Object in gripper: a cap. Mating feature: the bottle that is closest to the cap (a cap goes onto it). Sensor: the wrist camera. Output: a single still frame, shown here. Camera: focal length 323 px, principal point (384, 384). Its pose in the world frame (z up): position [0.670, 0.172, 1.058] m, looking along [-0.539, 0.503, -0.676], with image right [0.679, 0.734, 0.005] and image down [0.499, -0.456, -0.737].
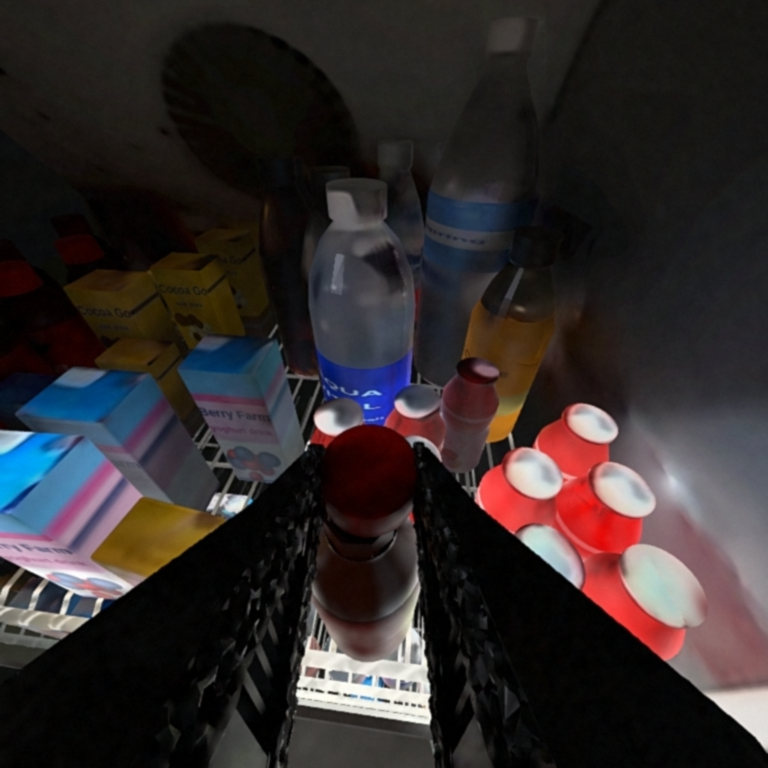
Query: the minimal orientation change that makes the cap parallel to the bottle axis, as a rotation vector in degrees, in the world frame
[-6, -8, 0]
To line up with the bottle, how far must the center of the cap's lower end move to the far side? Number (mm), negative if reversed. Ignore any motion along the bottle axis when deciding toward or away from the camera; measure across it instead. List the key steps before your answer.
Lower end at (369, 485), bottle at (359, 507)
Gap along the axis ≈ 8.2 mm
Pushed straight on, it lands at (370, 498)
Its miss has a component of 7.7 px to the far side
Scale that way ≈ 2.78 px/mm
Offset = 7.7 / 2.78 = 2.8 mm
So: -2.8
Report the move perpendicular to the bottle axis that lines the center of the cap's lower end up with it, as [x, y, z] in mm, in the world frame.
[-0.1, -4.8, 0.0]
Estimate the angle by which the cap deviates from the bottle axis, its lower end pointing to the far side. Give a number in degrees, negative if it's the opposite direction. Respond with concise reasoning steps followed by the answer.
Lower end at (369, 485)
10 mm back along its center line: (369, 474)
If it were straight, that would be at (369, 468)
The difference has a component of 5.2 px to the near side
At about 2.89 px/mm, that's 5.2 / 2.89 = 1.8 mm
Its tail end leans asin(1.8 / 10) = 10° that way, so its lower end points to the far side
So: 10
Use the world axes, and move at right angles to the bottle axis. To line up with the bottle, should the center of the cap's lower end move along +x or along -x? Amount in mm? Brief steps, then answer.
Move right ≈ -3.9 mm, along [0.59, 0.80, 0.00]
Move to the far side ≈ -2.8 mm, along [-0.80, 0.59, 0.00]
x: -3.9 × 0.59 + -2.8 × -0.8 = -0.1 mm
So: -x, 0.1 mm
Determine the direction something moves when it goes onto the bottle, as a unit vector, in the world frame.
[0.00, 0.00, -1.00]
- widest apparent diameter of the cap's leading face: 95 px
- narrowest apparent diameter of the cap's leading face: 93 px
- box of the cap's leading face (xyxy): [322, 442, 417, 537]
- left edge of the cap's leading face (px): (321, 490)
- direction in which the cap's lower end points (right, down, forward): [-0.02, 0.60, 0.80]
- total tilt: 10 deg
